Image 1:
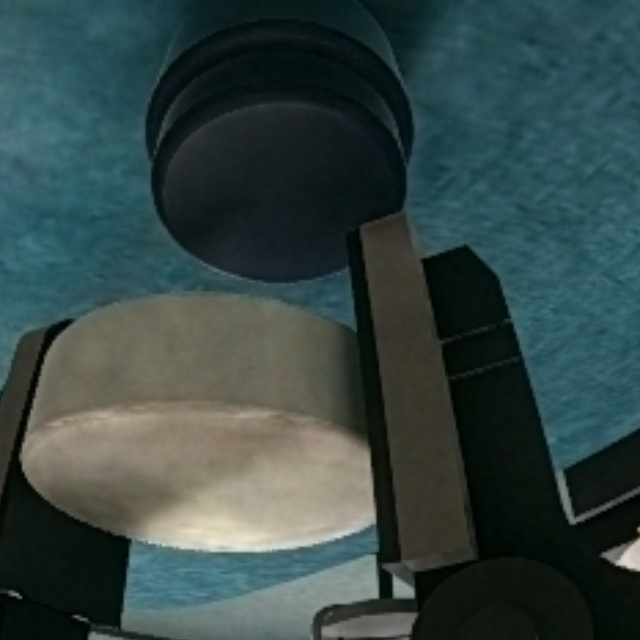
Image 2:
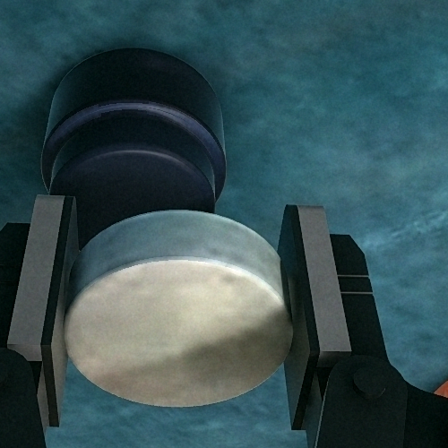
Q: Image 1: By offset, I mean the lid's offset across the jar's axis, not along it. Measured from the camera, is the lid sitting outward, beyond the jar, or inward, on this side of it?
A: Outward
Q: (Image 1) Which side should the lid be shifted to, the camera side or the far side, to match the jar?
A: The camera side, 8 mm.
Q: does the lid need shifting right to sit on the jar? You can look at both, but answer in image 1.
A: yes
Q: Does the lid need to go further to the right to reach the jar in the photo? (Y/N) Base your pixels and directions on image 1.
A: Y
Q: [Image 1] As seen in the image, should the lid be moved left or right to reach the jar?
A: Right
